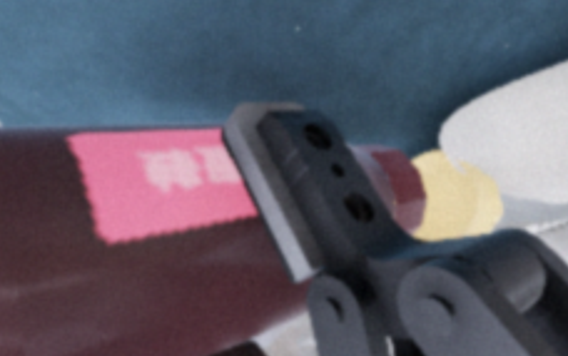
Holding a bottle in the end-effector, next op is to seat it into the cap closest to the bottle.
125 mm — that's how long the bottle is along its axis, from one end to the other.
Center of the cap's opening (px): [430, 199]
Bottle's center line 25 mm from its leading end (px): [332, 205]
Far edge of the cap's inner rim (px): [395, 193]
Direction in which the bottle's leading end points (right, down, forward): [0.78, -0.12, 0.62]
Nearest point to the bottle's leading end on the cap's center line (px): [365, 187]
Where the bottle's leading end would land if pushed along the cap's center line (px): [446, 207]
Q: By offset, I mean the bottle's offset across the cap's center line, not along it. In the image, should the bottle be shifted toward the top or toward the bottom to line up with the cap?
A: Toward the top
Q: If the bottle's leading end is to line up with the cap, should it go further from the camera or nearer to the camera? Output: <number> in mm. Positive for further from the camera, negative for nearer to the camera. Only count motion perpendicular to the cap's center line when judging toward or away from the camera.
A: 8.3
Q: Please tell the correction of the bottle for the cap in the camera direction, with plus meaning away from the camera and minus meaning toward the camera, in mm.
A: +8.3 mm
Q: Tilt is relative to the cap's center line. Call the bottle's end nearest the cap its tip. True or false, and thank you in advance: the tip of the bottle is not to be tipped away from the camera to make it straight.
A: True
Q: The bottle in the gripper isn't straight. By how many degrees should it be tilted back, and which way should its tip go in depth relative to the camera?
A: 7°, tip toward the camera
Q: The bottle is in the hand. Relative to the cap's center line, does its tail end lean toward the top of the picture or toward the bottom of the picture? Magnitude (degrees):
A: Down, 13°
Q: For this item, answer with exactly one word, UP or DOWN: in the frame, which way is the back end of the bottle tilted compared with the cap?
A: DOWN
